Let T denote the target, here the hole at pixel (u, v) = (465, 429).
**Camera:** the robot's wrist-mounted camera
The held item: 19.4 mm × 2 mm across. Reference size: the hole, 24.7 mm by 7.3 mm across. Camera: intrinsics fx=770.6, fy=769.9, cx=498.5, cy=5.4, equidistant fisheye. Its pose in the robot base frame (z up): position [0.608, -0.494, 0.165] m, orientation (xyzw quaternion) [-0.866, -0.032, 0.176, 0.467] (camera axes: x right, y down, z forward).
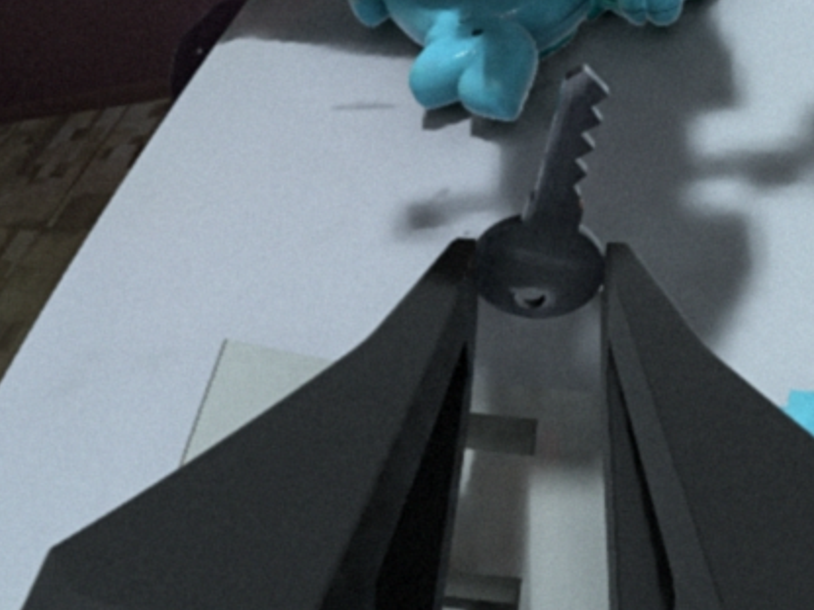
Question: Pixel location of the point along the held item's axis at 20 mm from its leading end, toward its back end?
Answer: (552, 211)

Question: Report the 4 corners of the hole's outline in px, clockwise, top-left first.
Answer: (399, 402), (537, 419), (534, 456), (392, 438)

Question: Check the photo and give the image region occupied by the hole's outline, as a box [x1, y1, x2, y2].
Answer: [392, 402, 537, 456]

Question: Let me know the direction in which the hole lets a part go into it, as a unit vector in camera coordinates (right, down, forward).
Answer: [-0.04, 0.81, 0.58]

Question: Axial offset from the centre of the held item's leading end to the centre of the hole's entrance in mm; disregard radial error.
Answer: 29 mm

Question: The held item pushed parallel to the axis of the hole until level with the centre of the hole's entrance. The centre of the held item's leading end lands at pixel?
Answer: (514, 394)

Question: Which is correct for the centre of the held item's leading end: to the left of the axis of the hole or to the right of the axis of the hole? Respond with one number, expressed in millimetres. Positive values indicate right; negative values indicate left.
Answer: 8

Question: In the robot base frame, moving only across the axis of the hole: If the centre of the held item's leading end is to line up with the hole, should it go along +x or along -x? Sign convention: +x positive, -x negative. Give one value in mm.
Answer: -6

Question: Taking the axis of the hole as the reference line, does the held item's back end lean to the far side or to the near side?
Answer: far side

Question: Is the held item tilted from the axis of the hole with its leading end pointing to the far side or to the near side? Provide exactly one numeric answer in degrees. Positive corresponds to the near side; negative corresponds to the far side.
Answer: 14

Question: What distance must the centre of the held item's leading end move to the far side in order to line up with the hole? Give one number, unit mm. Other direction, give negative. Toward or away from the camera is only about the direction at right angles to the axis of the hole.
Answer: -8

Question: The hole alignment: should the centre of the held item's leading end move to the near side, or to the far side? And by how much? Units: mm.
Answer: 8 mm to the near side

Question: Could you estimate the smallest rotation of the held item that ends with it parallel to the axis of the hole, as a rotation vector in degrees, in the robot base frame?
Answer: [14, -4, -5]

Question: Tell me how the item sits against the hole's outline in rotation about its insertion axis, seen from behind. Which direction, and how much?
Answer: Counterclockwise, 2 degrees

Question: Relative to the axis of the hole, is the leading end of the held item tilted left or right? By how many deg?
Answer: 6° left

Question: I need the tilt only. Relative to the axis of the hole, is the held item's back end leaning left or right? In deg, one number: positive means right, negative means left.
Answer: 6

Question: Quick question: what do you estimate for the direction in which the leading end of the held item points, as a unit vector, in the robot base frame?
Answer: [-0.38, -0.25, -0.89]
